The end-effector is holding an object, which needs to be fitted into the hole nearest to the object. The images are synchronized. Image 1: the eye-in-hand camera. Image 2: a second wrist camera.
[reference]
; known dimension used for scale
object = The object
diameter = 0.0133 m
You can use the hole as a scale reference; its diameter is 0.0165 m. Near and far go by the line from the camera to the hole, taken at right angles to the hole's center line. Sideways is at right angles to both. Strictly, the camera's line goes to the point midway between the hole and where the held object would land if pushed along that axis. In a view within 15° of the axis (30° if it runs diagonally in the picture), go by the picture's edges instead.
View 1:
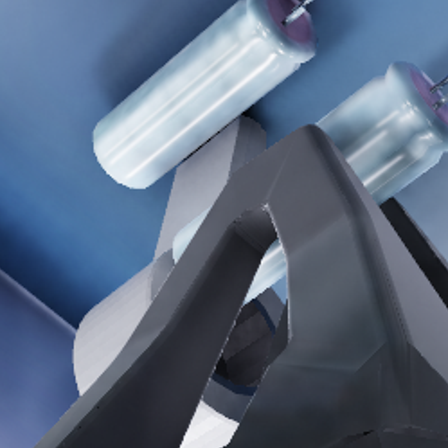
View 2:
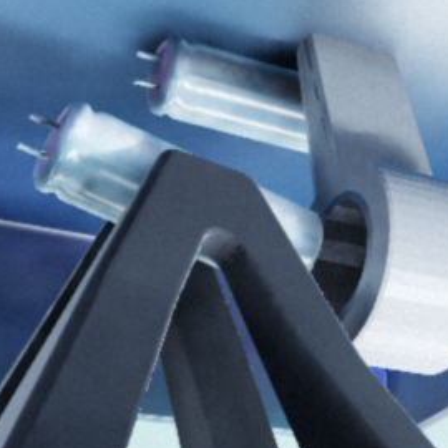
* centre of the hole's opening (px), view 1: (231, 332)
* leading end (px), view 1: (203, 274)
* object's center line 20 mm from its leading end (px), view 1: (311, 191)
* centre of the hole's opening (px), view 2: (338, 256)
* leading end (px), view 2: (301, 255)
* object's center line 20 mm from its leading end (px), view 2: (184, 202)
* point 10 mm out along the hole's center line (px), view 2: (276, 244)
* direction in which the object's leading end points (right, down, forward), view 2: [0.82, 0.43, 0.37]
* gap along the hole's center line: 0.0017 m
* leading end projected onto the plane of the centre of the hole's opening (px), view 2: (311, 257)
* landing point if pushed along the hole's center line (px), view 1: (195, 280)
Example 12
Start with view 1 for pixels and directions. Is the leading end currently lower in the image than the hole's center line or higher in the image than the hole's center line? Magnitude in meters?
0.0089 m higher
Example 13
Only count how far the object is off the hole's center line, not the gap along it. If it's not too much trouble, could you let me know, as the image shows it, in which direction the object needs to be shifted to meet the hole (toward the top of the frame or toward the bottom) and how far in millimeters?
Toward the bottom of the frame, 8.9 mm
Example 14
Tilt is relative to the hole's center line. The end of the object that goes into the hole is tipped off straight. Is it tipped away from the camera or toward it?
toward
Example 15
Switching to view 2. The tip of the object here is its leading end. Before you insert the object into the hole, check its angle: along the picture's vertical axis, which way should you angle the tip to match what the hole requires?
Up
